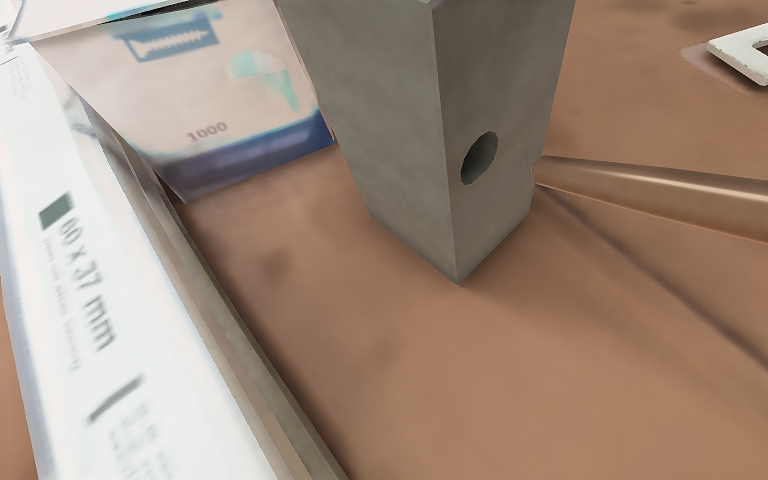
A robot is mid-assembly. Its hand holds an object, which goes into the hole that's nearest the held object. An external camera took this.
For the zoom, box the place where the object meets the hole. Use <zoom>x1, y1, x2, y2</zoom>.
<zoom>368, 30, 768, 430</zoom>
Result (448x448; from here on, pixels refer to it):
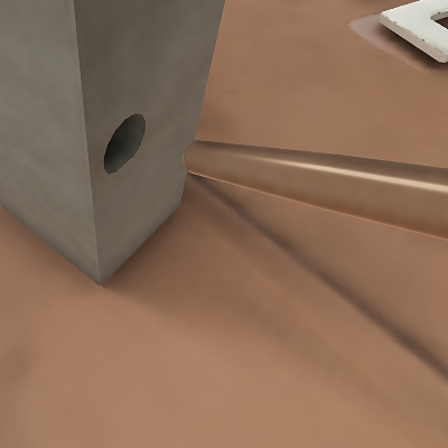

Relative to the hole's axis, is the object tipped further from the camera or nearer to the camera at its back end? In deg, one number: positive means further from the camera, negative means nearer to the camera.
-12

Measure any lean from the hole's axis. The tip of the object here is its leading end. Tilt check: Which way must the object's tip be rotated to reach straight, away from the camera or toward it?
The tip must be rotated 12° toward the camera.

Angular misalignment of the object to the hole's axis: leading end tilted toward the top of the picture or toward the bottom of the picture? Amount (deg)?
14° down

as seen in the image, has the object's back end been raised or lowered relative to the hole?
it's been raised.

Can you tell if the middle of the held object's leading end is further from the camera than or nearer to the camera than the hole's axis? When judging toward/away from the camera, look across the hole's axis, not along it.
Nearer

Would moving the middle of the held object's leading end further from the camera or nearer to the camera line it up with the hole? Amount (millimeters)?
1.5 mm further

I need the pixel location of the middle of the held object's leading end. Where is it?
(187, 155)

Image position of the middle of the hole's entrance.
(125, 144)

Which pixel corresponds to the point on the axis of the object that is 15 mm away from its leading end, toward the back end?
(278, 172)

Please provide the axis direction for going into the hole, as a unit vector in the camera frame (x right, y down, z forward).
[-0.66, -0.55, 0.52]

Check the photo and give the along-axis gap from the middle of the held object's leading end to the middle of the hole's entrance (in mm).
12.4

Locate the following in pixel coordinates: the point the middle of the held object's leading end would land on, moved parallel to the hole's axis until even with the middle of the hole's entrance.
(131, 127)

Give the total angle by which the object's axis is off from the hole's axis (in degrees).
18
